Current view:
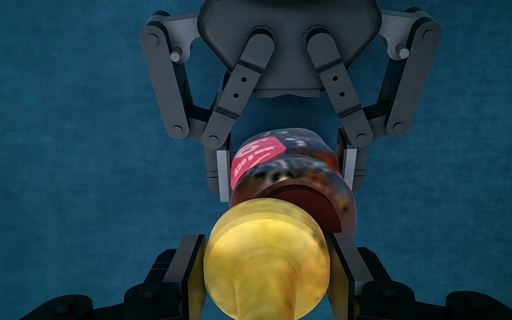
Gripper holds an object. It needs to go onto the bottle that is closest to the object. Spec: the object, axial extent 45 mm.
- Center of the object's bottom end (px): (266, 252)
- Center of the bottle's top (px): (296, 233)
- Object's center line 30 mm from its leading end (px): (266, 301)
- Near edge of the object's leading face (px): (257, 197)
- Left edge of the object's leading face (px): (207, 260)
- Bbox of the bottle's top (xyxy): [252, 190, 341, 274]
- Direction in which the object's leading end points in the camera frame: [0.02, -0.26, 0.96]
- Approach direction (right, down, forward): [0.00, -0.20, 0.98]
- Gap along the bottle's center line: 26.8 mm
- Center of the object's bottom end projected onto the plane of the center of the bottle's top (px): (264, 226)
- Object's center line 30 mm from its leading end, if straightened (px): (268, 294)

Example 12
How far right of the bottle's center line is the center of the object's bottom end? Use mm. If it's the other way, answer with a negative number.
-12.5

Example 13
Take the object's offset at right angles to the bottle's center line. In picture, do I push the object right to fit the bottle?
Yes

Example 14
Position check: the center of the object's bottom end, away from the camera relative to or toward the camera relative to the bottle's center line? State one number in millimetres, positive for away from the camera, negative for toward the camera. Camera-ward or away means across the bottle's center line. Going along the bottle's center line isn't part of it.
-4.9

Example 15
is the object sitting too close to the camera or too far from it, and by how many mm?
too close to the camera, 4.9 mm

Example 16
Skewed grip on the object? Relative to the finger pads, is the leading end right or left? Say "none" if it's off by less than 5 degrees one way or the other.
none

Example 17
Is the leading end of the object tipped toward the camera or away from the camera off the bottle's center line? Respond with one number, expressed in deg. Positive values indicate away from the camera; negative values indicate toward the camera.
-4

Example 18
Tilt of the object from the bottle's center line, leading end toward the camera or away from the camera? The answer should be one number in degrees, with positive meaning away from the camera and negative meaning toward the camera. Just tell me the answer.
-4

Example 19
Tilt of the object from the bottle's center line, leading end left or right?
Right

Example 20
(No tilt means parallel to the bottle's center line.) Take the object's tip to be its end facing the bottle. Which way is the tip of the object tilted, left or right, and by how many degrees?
Right, 2 degrees
